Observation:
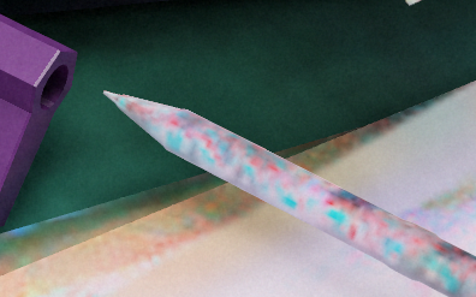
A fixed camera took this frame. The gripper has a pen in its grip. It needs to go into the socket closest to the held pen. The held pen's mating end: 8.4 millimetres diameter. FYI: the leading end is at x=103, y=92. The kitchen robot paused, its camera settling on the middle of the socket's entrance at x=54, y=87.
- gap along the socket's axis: 7.9 mm
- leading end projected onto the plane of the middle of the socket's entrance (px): x=68, y=74
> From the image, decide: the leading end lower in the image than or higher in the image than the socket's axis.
higher
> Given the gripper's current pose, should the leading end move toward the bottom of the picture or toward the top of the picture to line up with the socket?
down
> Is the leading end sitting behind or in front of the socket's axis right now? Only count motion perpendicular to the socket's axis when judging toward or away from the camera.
behind
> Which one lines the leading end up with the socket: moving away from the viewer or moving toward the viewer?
toward
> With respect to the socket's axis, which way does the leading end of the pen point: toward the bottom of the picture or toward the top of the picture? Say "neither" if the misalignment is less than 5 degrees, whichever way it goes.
neither
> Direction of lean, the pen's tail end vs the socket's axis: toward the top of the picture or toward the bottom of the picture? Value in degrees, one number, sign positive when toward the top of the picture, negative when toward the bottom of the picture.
-1
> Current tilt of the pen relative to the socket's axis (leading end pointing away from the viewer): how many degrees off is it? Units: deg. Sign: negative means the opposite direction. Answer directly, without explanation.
-1
